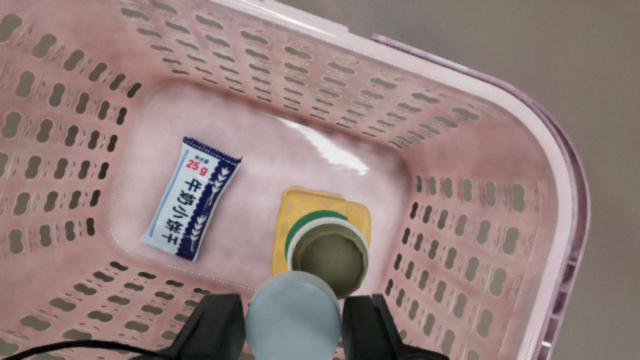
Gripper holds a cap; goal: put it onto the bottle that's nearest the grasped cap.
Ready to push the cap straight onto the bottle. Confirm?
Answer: No. Tilt the cap's tail end 3° right and 3° away from the camera, pivoting on its leading end. Shift the cap 21.2 mm right and 12.5 mm toward the camera. Then guide it straight on.

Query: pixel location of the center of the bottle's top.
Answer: (332, 265)

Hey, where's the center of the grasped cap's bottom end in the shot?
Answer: (294, 316)

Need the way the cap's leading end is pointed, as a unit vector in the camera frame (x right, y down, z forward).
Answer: [-0.02, 0.01, 1.00]

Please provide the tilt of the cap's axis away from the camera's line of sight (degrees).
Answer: 19

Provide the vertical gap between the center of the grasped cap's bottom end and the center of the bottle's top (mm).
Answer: 18.1

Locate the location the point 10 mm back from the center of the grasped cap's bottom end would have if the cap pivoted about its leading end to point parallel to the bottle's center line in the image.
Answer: (295, 326)

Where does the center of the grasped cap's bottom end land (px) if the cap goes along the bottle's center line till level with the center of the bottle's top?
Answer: (293, 302)
